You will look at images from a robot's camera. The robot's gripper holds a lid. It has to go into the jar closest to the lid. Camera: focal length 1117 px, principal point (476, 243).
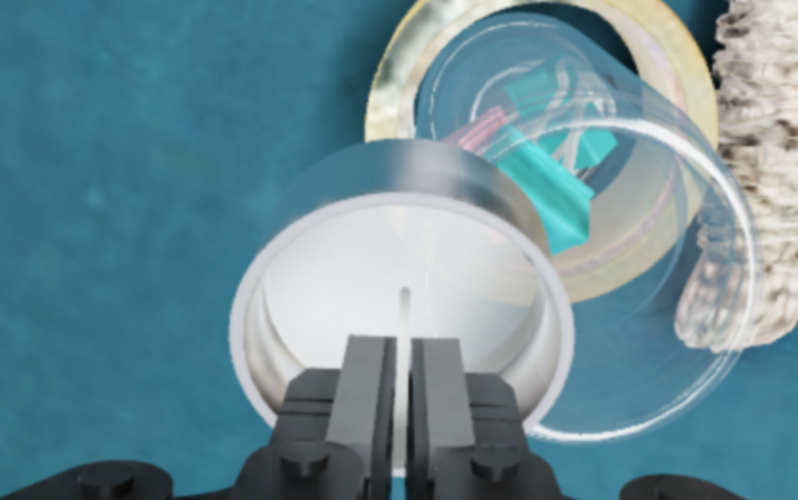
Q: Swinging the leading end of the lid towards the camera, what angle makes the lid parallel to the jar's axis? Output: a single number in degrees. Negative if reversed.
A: -14.3
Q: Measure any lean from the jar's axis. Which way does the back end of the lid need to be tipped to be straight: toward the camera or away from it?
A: The back end needs to be tipped toward the camera.
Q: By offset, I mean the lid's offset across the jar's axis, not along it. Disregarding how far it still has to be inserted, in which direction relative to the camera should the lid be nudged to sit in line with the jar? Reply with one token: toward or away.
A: away
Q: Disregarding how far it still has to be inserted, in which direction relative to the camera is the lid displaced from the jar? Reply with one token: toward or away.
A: toward
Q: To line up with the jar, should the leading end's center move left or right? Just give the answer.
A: right
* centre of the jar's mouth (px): (589, 285)
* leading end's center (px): (405, 269)
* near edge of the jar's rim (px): (567, 131)
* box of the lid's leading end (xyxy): [260, 137, 550, 384]
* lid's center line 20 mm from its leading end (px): (403, 339)
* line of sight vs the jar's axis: 19.5 deg
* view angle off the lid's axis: 31.6 deg
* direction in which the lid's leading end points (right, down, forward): [-0.04, -0.50, 0.86]
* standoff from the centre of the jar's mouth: 8.2 mm
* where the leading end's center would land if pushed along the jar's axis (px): (407, 255)
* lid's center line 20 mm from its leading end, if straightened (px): (401, 309)
